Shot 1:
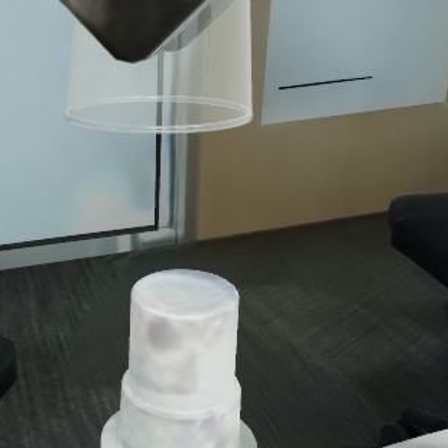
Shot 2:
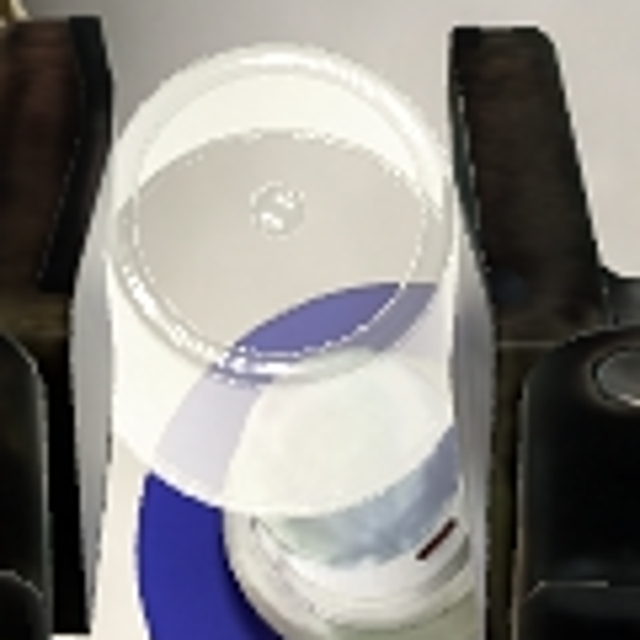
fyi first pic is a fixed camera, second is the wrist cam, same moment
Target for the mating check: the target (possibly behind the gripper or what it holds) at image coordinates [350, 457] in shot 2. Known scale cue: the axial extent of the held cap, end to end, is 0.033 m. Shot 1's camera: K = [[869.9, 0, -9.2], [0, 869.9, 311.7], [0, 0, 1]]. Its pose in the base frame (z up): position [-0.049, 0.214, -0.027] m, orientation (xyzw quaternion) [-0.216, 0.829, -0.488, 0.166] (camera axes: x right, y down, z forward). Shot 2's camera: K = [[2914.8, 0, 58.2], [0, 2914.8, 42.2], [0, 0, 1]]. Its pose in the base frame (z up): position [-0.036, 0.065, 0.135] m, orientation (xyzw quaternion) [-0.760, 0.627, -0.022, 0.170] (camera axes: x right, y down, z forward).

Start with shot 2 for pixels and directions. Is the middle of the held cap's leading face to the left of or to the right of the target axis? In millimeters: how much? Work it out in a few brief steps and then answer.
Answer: Leading end at (279, 319), target at (350, 457)
Gap along the axis ≈ 29.6 mm
Pushed straight on, it lands at (319, 393)
Its miss has a component of 28.5 px to the left
Scale that way ≈ 12.76 px/mm
Offset = 28.5 / 12.76 = 2.2 mm
So: 2.2 mm left

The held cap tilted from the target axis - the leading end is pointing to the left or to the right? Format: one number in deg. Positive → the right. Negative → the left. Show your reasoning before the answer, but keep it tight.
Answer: Leading end at (279, 319)
30 mm back along its center line: (278, 220)
If it were straight, that would be at (225, 220)
The difference has a component of 52.4 px to the right
At about 16.77 px/mm, that's 52.4 / 16.77 = 3.1 mm
Its rear end leans asin(3.1 / 30) = 6° that way, so its leading end points to the left
So: -6

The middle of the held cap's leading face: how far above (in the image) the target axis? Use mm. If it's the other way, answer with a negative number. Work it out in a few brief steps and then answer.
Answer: Leading end at (279, 319), target at (350, 457)
Gap along the axis ≈ 29.6 mm
Pushed straight on, it lands at (319, 393)
Its miss has a component of 64.5 px toward the top of the picture
Scale that way ≈ 12.7 px/mm
Offset = 64.5 / 12.7 = 5.1 mm
So: 5.1
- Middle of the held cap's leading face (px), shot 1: (156, 116)
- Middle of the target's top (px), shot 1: (185, 291)
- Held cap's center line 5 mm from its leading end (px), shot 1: (157, 81)
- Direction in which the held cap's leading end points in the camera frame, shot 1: [0.03, 0.92, 0.38]
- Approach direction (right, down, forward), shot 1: [0.06, 0.88, 0.47]
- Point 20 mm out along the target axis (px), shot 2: (326, 414)
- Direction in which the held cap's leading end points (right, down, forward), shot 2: [0.08, 0.29, 0.96]
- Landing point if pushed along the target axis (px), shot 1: (151, 294)

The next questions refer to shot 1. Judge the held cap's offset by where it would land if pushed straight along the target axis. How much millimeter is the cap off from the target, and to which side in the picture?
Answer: 5.3 mm to the left
